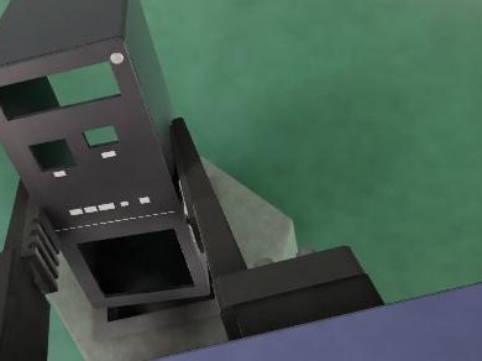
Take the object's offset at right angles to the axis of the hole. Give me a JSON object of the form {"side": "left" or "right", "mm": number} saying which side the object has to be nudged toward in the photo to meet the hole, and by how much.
{"side": "right", "mm": 2.9}

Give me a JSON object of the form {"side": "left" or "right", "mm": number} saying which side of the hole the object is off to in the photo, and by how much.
{"side": "left", "mm": 2.9}

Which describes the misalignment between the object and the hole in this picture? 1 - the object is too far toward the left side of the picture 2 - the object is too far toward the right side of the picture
1

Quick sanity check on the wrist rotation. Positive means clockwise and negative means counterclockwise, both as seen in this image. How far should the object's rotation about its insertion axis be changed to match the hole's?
-5.8°

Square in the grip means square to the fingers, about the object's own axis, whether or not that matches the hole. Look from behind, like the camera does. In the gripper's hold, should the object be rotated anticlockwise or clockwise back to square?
It should be rotated anticlockwise by 7.0 degrees.

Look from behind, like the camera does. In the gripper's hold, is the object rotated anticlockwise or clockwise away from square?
It's rotated clockwise by 7.0 degrees.
